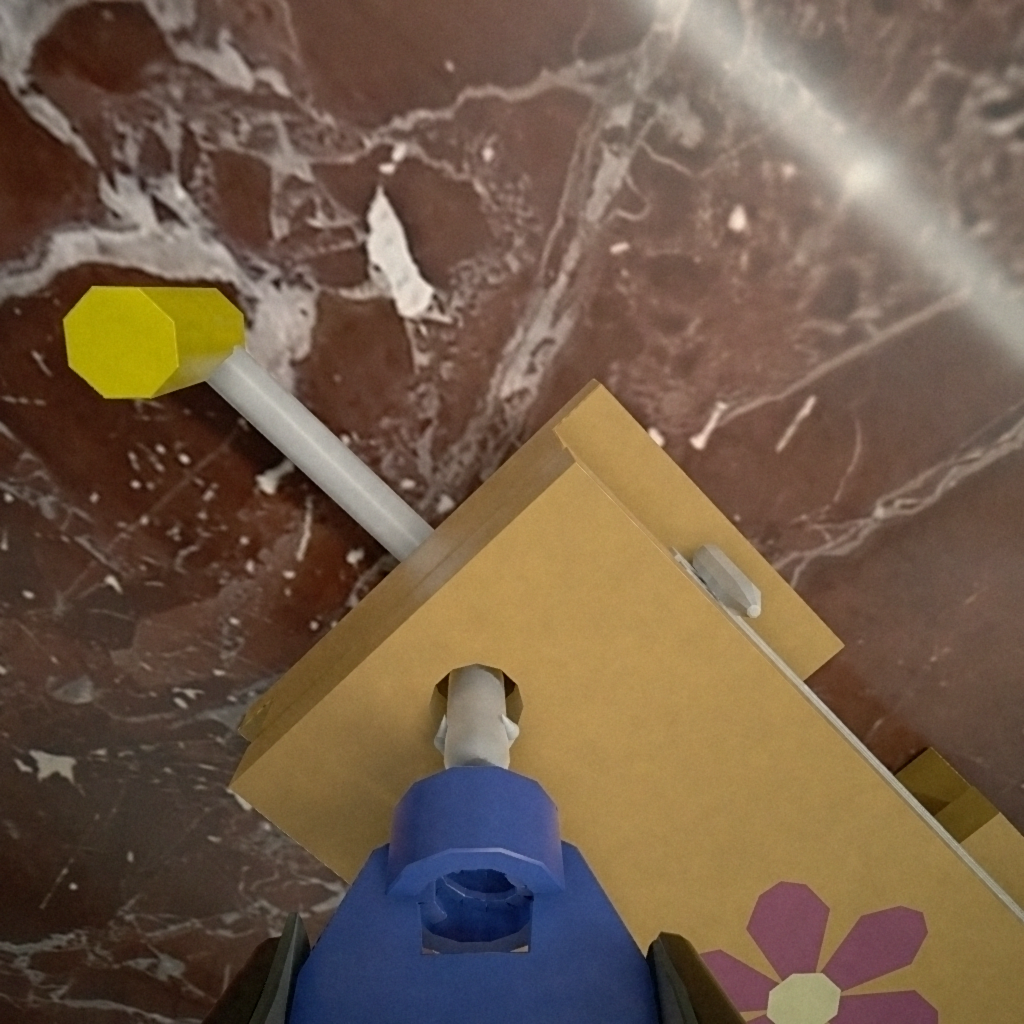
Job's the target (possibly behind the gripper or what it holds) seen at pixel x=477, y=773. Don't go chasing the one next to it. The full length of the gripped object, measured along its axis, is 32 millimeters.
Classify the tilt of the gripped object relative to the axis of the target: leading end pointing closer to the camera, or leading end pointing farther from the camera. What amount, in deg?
Closer, 16.2°

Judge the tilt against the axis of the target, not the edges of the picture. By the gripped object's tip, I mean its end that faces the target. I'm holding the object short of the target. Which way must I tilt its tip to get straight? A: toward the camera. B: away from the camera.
B

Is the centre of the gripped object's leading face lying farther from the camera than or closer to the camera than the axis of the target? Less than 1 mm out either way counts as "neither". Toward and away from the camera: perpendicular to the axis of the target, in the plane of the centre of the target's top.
Farther

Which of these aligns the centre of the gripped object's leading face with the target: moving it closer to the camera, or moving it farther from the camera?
Closer
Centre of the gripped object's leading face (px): [475, 818]
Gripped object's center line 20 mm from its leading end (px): [475, 973]
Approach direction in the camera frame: [-0.05, -0.26, 0.96]
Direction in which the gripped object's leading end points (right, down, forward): [-0.03, -0.52, 0.85]
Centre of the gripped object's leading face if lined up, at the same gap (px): [477, 801]
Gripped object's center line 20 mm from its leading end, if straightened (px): [476, 936]
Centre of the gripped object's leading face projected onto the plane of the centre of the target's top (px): [475, 790]
